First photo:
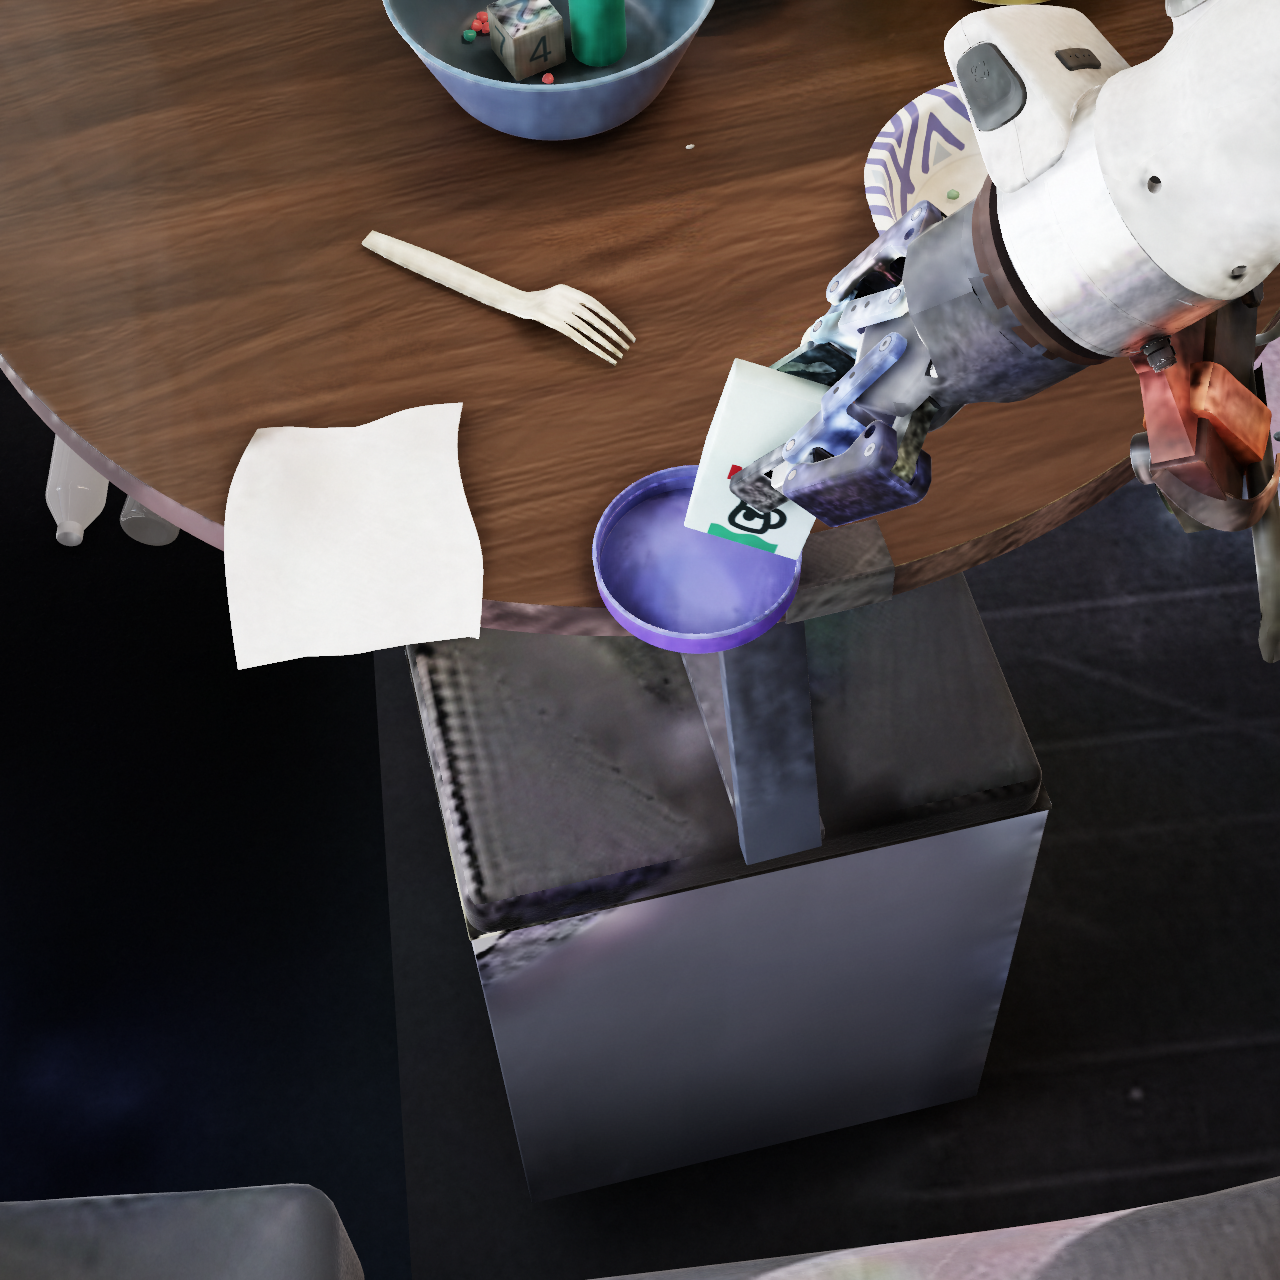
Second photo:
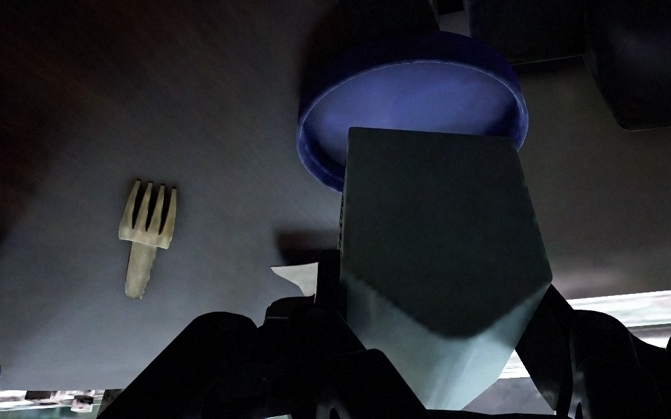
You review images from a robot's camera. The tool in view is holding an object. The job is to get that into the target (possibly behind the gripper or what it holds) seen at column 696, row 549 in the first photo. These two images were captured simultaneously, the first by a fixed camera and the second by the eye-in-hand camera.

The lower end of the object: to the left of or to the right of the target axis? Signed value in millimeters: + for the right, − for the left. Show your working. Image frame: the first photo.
Leading end at (751, 498), target at (696, 549)
Gap along the axis ≈ 39.0 mm
Pushed straight in, it lands at (750, 550)
Its miss has a component of 53.4 px to the right
Scale that way ≈ 2.25 px/mm
Offset = 53.4 / 2.25 = 23.7 mm
Final answer: 23.7
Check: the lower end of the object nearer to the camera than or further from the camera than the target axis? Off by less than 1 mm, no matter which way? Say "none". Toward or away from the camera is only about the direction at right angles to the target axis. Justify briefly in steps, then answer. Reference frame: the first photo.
The first photo: leading end at (751, 498), target at (696, 549)
The second photo: leading end at (417, 189), target at (410, 142)
Let g be the gap along the axis, d the offset away from the first photo's camera, and s the offset to the right in the first photo
s ≈ 23.7 mm
In the first photo it looks 21.4 mm out along the axis: 0.57 g + 0.82 d - 0.02 s = 21.4
In the second photo it looks 16.1 mm out along the axis: 0.79 g - 0.01 d - 0.62 s = 16.1
Solving: g = 39.0 mm, d = -0.4 mm
Final answer: none
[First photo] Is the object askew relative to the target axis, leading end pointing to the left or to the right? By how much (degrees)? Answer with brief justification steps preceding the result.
Leading end at (751, 498)
50 mm back along its center line: (779, 427)
If it were straight, that would be at (752, 426)
The difference has a component of 26.9 px to the right
At about 2.44 px/mm, that's 26.9 / 2.44 = 11.0 mm
Its tail end leans asin(11.0 / 50) = 13° that way, so its leading end points to the left
Final answer: Left, 13°
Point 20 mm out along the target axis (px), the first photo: (696, 523)
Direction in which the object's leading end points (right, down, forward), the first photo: [-0.19, 0.53, 0.83]
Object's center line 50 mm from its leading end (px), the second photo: (430, 315)
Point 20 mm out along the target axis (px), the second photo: (413, 182)
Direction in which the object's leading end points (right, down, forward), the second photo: [0.03, -0.72, 0.70]
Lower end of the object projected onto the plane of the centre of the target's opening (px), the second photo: (409, 103)
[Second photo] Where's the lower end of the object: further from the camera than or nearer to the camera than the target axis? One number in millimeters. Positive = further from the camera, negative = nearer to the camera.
-23.7
